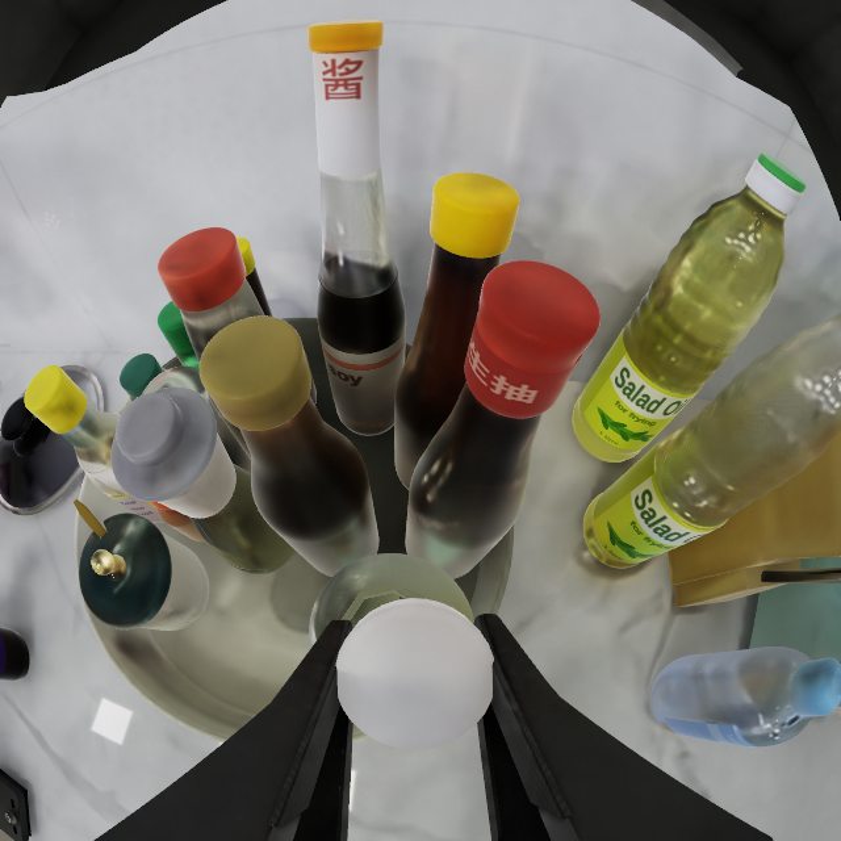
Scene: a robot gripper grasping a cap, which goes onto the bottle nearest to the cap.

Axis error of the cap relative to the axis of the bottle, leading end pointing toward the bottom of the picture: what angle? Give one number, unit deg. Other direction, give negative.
-11
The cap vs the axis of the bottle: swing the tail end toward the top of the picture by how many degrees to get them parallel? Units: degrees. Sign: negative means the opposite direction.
11
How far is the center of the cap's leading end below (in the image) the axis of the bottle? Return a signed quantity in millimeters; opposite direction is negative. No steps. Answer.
8.6
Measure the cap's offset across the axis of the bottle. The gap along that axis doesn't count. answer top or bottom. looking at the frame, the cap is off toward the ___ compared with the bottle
bottom
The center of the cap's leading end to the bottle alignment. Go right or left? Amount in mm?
6.6 mm left
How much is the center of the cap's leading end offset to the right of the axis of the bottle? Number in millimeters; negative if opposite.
6.6
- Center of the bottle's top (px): (387, 630)
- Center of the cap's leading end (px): (414, 666)
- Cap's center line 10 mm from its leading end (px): (415, 679)
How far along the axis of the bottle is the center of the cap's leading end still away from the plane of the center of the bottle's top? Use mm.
Unclear from nearly end-on: roughly 20 to 32 mm. A side view would settle it.
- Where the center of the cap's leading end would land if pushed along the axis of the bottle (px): (411, 661)
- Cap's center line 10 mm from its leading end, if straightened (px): (416, 670)
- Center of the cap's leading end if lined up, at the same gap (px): (384, 628)
